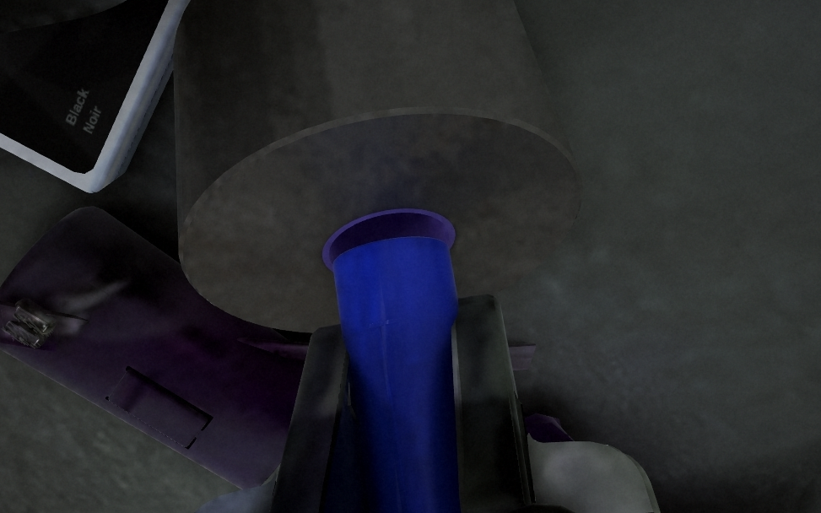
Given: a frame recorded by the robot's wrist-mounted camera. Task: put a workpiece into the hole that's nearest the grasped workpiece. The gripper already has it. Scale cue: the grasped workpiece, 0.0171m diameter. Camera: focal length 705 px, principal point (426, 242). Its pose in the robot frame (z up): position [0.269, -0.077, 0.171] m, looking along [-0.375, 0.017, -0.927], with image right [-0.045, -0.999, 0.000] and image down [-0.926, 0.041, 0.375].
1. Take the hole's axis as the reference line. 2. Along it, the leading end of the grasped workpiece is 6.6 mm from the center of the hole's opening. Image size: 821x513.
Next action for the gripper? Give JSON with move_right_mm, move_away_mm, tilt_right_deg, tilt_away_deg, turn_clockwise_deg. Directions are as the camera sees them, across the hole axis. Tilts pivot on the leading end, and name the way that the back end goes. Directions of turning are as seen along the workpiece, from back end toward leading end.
{"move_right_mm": 0.1, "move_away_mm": 8.9, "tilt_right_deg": 3, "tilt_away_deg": -13, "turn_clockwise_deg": 0}
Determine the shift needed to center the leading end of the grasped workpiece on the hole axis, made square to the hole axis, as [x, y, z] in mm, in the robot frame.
[-7.0, -0.3, -5.4]
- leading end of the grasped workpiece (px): (390, 255)
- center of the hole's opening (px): (389, 247)
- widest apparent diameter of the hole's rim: 122 px
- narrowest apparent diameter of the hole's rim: 61 px
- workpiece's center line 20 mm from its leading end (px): (412, 393)
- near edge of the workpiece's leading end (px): (386, 238)
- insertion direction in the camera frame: [-0.20, -0.84, 0.50]
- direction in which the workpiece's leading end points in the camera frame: [-0.16, -0.94, 0.29]
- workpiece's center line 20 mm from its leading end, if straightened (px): (417, 384)
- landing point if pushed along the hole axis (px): (383, 218)
